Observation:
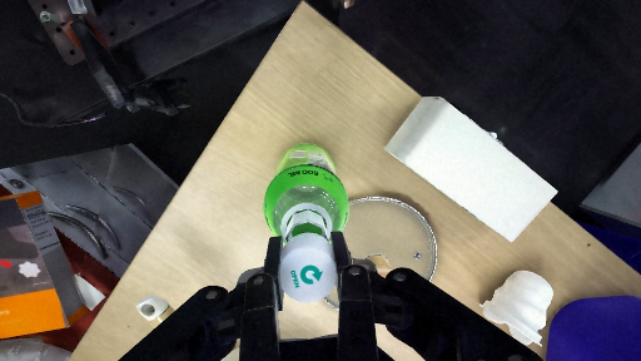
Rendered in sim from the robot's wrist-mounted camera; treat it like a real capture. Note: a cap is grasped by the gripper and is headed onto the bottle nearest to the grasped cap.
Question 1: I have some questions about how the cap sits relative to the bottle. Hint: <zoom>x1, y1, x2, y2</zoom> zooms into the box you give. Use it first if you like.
<zoom>240, 180, 370, 310</zoom>
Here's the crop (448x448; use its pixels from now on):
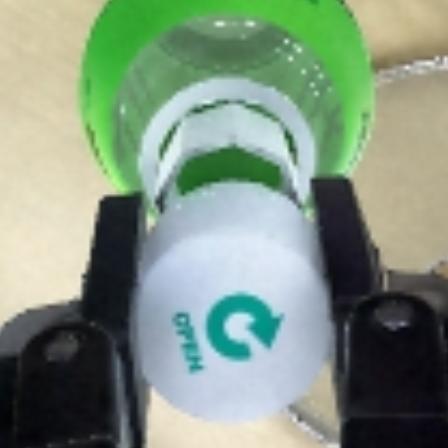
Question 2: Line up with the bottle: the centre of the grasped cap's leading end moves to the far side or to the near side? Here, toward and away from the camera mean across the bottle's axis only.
Near side
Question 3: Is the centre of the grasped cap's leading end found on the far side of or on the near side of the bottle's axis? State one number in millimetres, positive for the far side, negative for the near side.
7
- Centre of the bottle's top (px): [229, 206]
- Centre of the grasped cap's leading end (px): [232, 269]
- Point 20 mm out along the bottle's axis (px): [229, 262]
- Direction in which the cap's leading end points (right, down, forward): [-0.04, -0.15, 0.99]
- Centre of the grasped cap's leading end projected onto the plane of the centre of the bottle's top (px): [232, 244]
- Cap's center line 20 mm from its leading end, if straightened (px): [233, 337]
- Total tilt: 4.7 degrees
